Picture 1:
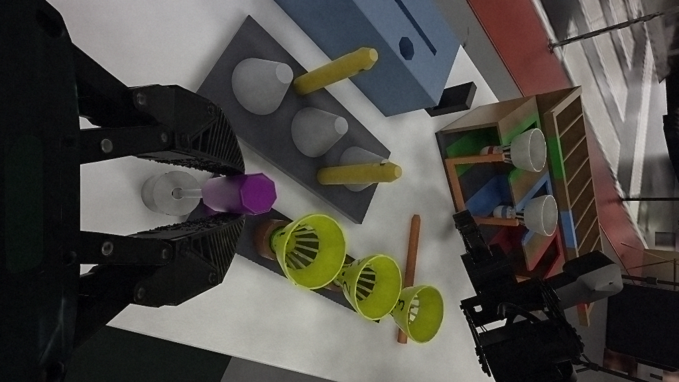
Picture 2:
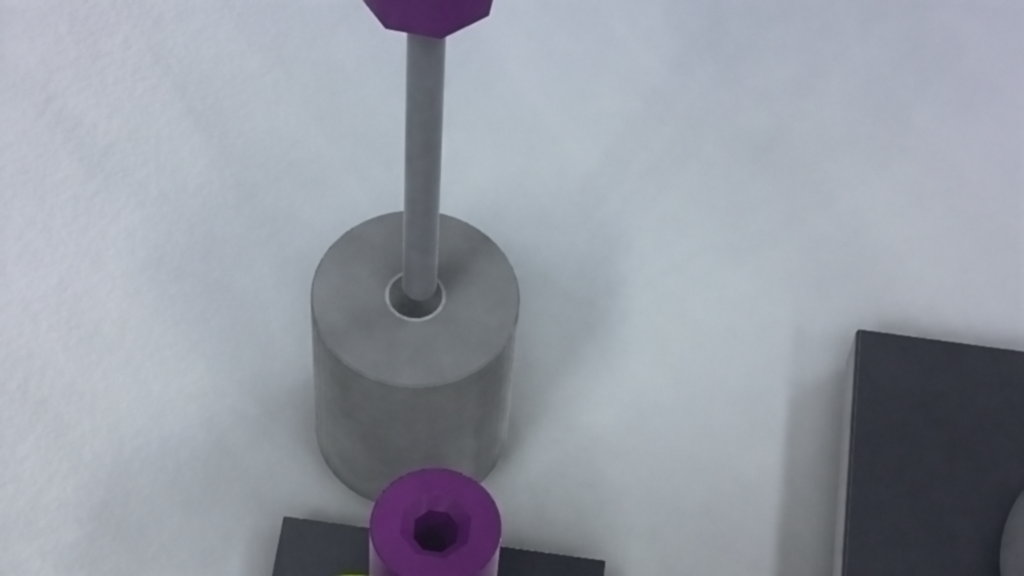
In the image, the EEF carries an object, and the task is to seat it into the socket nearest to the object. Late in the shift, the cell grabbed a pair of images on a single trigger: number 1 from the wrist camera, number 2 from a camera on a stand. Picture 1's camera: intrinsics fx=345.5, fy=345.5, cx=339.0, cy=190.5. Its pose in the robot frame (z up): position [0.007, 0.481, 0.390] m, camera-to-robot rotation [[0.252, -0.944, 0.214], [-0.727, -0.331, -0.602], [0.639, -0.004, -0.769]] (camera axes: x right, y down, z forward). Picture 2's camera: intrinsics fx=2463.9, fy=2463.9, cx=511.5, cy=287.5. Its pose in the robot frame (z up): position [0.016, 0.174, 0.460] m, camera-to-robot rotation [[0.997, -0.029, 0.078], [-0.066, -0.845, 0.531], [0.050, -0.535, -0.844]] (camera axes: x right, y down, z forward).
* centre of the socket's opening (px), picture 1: (178, 193)
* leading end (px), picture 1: (181, 193)
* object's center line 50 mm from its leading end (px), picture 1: (201, 193)
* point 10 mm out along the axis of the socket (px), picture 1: (181, 193)
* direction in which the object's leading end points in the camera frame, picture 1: [-0.63, 0.00, 0.78]
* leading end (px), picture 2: (419, 289)
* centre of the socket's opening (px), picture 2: (415, 295)
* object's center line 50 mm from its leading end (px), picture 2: (424, 118)
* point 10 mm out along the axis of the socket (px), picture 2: (416, 264)
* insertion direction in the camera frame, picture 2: [-0.05, 0.53, 0.84]
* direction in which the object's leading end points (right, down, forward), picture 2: [-0.05, 0.54, 0.84]
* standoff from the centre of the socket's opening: 4 mm
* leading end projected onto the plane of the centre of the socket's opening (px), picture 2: (418, 302)
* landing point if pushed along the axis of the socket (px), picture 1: (180, 193)
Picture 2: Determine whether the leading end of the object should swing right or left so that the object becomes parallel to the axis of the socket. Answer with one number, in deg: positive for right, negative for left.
0
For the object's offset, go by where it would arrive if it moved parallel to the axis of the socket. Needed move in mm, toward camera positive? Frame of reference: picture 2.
-1 mm
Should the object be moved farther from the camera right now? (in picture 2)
Yes
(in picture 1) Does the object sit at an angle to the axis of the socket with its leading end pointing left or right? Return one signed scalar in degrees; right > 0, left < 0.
1
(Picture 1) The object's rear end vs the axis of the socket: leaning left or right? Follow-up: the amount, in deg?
left, 1°
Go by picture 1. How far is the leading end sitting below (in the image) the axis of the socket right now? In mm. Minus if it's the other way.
0
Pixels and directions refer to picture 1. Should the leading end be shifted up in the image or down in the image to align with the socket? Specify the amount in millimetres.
0 mm
